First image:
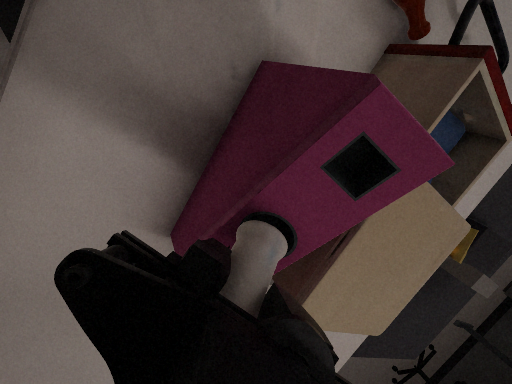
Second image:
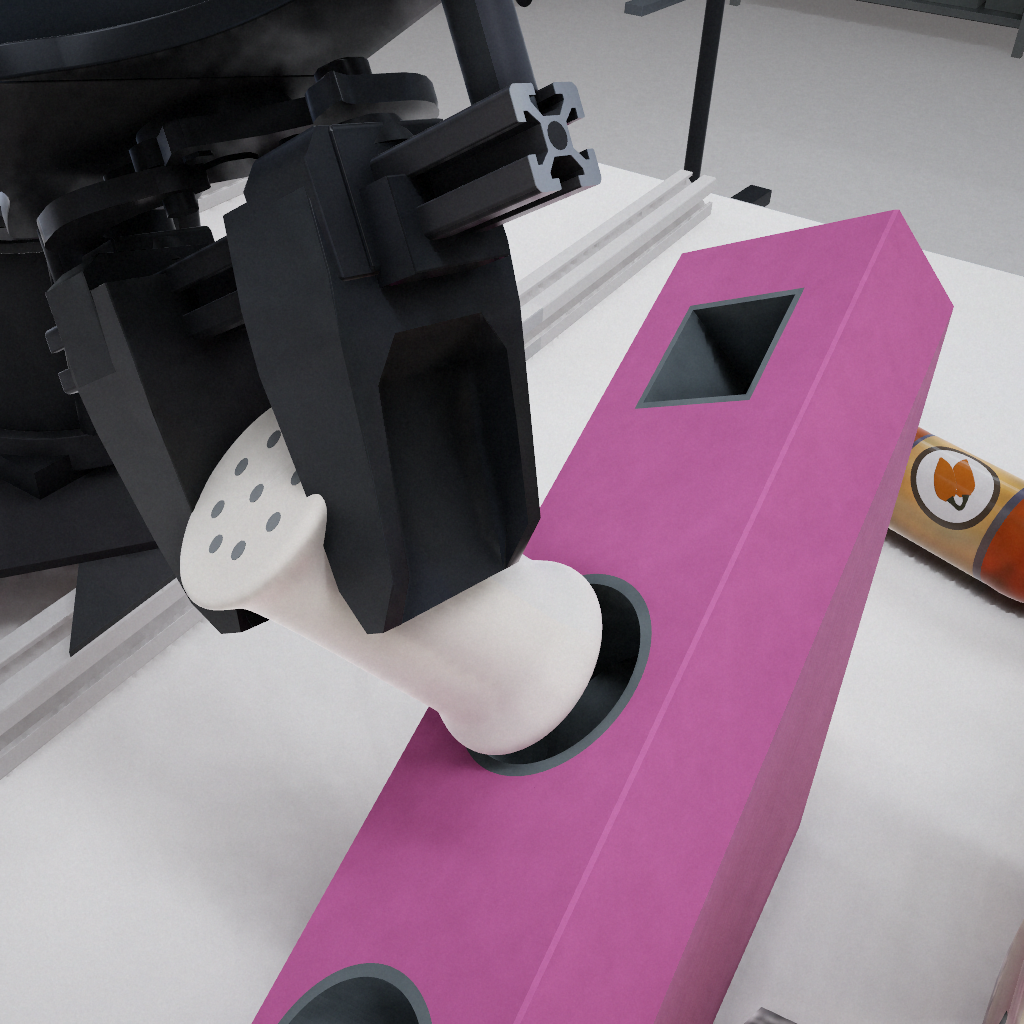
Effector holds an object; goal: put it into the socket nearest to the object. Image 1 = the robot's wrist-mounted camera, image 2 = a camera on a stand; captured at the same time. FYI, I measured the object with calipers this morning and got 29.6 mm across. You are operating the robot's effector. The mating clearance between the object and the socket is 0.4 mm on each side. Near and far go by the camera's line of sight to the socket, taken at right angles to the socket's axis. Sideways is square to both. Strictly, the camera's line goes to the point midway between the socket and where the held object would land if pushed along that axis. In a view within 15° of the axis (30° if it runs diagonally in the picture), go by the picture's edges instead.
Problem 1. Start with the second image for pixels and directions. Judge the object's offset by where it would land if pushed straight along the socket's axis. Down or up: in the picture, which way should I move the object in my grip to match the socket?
up

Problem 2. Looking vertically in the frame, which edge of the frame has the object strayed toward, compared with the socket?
The bottom edge

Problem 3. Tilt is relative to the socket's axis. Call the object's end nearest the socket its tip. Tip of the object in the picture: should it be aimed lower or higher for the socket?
lower

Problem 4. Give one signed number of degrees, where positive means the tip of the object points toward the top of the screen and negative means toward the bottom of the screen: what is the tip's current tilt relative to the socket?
8

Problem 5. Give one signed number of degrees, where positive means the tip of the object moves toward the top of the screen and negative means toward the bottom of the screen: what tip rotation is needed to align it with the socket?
-8

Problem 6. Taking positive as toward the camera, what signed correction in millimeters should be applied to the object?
+1 mm

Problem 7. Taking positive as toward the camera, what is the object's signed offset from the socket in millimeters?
-1 mm

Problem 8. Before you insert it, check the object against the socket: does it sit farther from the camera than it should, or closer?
Farther

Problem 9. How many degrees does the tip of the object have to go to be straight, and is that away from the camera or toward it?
4°, toward the camera

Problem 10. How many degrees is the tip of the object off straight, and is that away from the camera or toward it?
4°, away from the camera

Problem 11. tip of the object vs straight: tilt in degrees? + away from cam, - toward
+4°
